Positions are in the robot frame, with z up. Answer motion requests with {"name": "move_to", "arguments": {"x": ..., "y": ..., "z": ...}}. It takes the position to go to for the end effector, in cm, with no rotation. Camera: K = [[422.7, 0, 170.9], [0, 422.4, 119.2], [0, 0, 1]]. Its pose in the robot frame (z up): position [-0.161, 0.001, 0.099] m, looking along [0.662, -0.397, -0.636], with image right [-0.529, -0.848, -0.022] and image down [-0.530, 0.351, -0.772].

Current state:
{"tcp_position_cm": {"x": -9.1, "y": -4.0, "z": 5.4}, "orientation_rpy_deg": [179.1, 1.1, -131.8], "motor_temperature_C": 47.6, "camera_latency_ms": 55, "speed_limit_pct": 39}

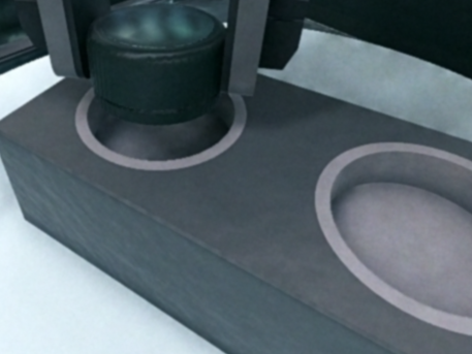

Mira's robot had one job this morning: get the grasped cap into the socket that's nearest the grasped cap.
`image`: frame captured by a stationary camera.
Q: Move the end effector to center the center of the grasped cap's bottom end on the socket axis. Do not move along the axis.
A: {"name": "move_to", "arguments": {"x": -9.1, "y": -4.0, "z": 5.4}}
